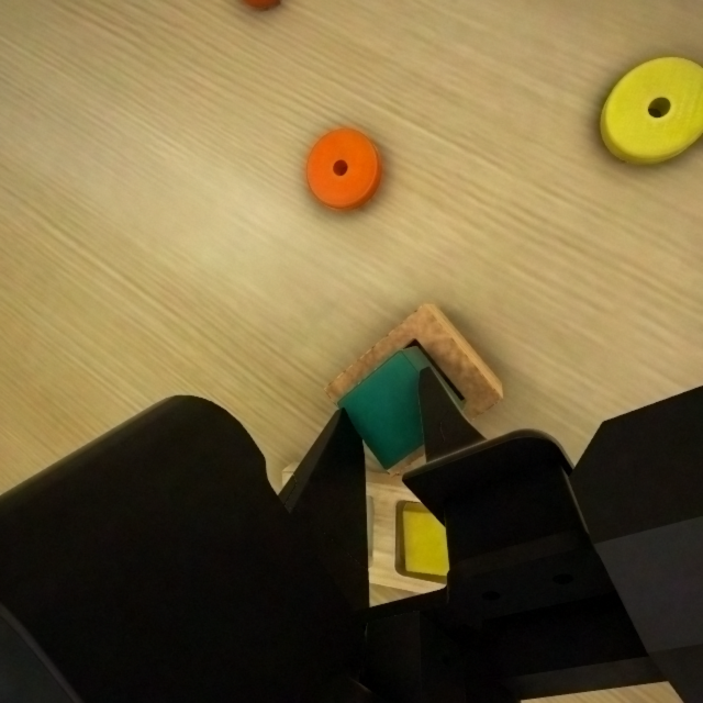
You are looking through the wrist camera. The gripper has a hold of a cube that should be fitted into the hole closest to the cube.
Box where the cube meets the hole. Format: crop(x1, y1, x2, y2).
crop(270, 310, 500, 540)
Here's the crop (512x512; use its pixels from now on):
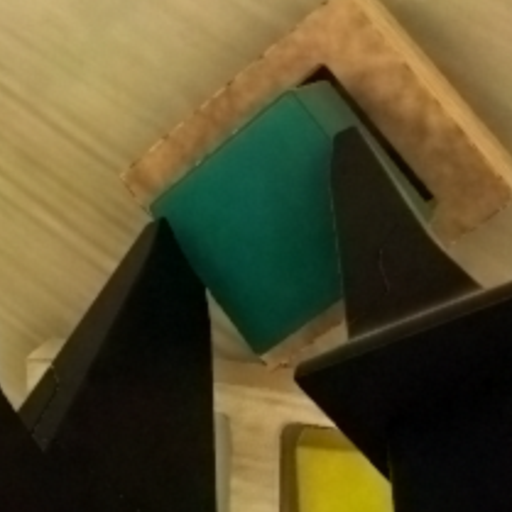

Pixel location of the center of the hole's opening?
[306, 188]

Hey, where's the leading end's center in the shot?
[312, 199]

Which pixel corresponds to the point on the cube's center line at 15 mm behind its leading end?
[289, 215]

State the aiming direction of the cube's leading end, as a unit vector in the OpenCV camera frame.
[0.39, -0.08, 0.92]

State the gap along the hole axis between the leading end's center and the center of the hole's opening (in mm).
2.8 mm

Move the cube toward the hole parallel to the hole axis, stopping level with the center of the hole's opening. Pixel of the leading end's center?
[315, 196]

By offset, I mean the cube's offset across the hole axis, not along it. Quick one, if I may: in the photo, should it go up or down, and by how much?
Up, 1.4 mm

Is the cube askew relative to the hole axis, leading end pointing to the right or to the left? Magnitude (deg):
Right, 5 degrees

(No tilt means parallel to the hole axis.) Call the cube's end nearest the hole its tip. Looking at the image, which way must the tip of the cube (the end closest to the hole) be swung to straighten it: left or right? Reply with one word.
left

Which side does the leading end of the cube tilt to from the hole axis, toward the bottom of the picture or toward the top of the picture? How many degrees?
Down, 1 degree

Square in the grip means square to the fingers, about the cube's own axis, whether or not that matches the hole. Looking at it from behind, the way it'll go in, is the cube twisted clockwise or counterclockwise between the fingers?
counterclockwise

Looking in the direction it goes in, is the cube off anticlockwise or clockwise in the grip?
anticlockwise
